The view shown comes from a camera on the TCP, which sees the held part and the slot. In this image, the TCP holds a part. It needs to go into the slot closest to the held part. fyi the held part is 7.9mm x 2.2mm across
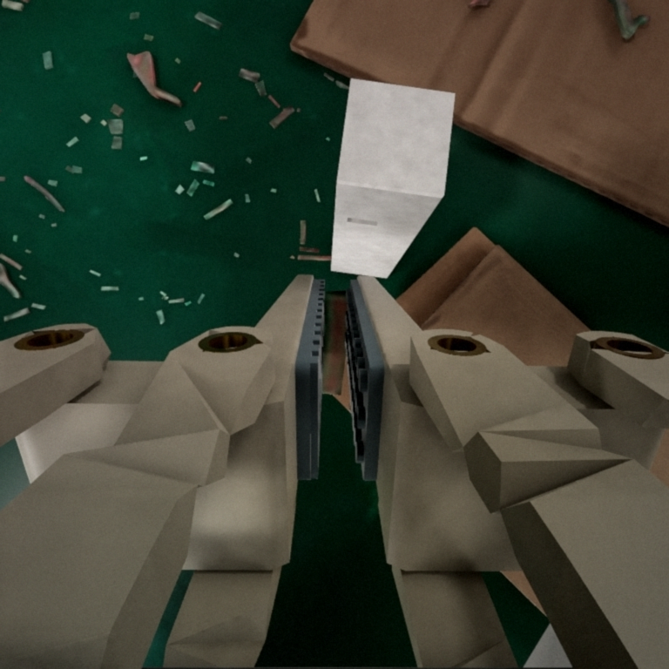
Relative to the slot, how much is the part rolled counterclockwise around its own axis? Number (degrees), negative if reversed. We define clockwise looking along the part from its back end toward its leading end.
3

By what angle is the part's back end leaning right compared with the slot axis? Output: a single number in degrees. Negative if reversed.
1

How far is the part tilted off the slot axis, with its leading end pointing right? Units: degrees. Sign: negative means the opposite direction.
-1

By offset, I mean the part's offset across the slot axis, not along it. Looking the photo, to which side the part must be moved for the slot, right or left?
Right

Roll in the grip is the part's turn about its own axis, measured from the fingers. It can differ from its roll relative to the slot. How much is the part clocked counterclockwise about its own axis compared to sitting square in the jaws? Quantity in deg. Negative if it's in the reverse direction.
3

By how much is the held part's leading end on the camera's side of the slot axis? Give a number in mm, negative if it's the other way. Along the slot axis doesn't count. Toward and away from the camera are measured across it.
-3
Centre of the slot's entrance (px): (362, 221)
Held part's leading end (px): (340, 289)
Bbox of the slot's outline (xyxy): [347, 217, 378, 225]
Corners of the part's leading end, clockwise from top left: (326, 286), (354, 289), (353, 291), (326, 288)
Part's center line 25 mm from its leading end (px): (330, 377)
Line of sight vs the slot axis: 68 deg
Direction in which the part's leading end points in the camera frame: [0.11, -0.99, 0.10]
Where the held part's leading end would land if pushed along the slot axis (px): (348, 224)
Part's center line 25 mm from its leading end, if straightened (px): (328, 377)
